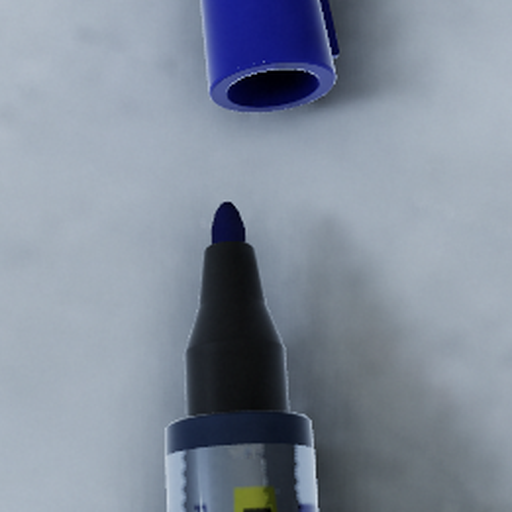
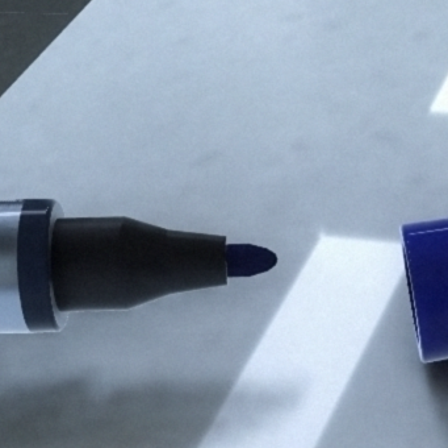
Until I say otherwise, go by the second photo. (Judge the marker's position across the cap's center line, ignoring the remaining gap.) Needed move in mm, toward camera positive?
5.4 mm

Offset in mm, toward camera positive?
-5.4 mm

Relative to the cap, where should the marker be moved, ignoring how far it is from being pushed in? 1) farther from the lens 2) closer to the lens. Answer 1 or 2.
2

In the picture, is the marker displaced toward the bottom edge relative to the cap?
No

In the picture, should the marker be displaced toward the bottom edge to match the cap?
Yes

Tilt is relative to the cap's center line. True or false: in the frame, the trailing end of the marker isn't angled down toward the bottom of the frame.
True

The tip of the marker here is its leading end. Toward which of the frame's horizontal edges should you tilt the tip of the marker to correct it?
Toward the top edge

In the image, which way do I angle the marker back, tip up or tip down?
Tip up
